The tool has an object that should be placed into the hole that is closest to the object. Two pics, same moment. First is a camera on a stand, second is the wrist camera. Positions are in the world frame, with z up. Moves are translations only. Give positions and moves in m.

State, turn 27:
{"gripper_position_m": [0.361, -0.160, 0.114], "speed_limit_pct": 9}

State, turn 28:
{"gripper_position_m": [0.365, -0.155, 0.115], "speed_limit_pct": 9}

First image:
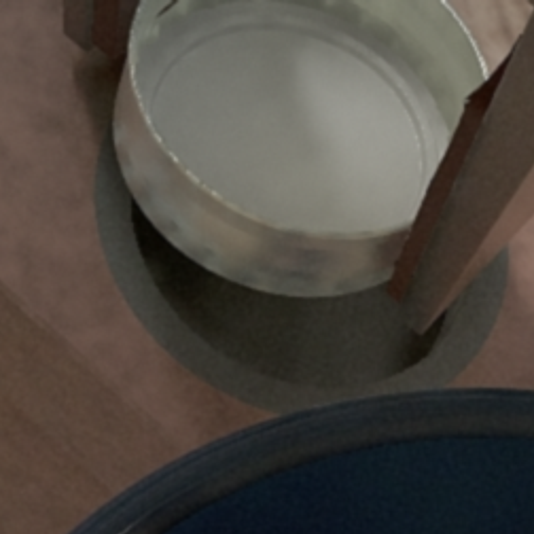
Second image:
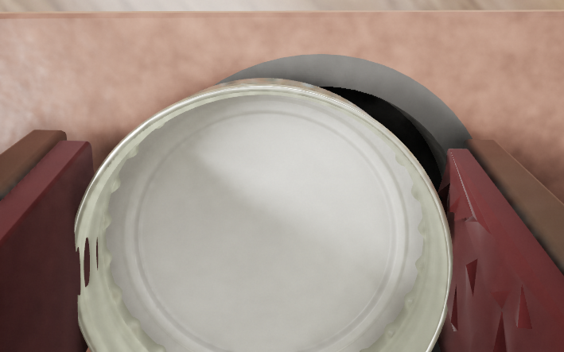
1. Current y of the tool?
-0.155

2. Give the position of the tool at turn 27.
[0.361, -0.160, 0.114]

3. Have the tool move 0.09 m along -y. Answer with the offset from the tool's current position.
[0.000, -0.090, 0.000]
